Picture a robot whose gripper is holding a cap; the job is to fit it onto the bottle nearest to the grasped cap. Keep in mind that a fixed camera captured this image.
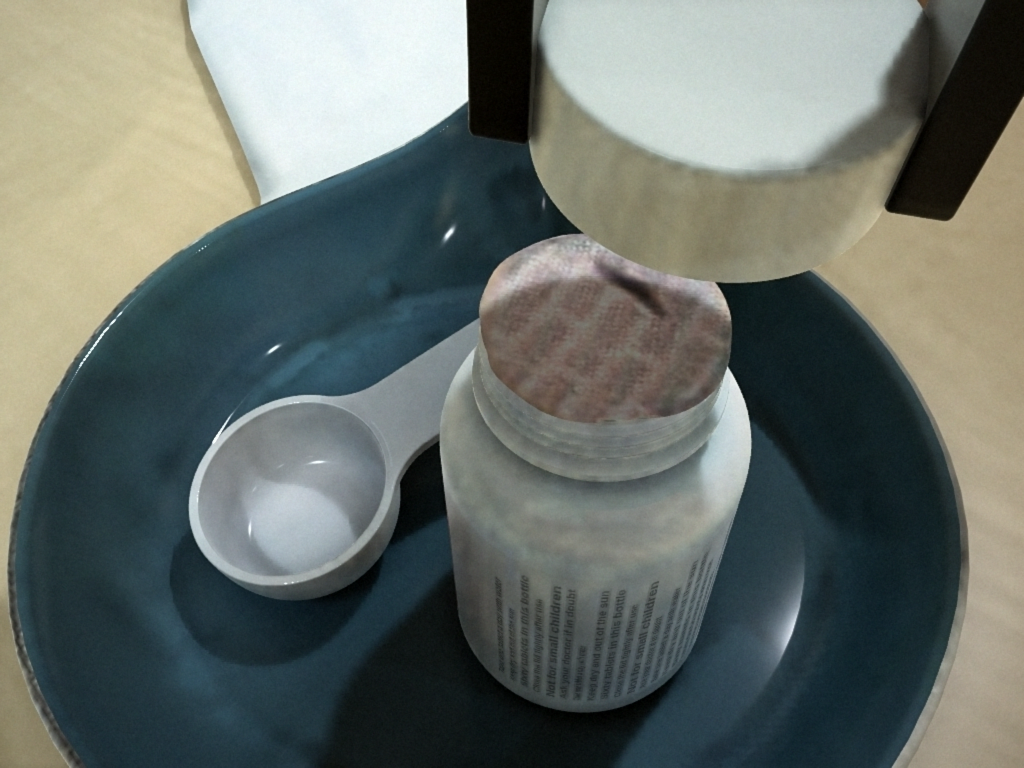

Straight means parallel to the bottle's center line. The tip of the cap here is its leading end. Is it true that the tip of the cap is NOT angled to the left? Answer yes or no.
no
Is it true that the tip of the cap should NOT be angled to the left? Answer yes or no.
yes
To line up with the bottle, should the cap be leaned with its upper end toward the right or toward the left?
Its upper end should be leaned toward the left.
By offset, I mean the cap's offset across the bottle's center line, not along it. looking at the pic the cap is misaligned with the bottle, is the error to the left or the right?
to the right
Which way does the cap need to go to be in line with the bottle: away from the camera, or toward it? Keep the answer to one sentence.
It needs to go toward the camera.
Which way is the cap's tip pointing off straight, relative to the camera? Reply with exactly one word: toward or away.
away
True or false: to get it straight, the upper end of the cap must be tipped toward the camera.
False
